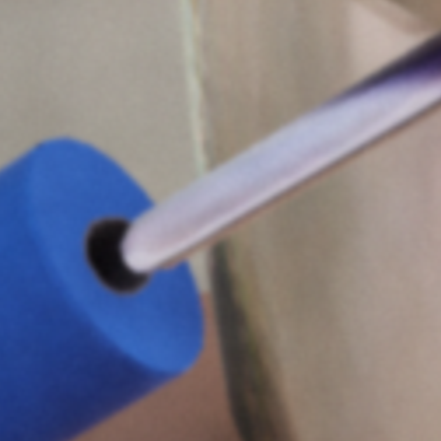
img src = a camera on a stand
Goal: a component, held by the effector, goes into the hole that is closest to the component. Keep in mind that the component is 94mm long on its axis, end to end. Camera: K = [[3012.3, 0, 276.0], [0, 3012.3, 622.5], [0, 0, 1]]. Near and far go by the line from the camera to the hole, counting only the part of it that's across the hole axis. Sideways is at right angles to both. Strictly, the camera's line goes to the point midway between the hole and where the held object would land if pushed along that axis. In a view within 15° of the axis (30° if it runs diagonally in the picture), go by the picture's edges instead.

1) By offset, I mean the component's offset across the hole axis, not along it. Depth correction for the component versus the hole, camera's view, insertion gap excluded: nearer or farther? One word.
farther

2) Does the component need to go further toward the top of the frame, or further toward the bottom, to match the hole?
Further toward the top

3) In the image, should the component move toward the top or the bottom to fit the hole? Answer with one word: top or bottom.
top

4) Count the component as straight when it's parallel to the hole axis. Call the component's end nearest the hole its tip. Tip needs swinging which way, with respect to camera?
Away from the camera.

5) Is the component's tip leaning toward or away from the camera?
It's leaning toward the camera.

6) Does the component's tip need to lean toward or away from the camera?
It needs to lean away from the camera.
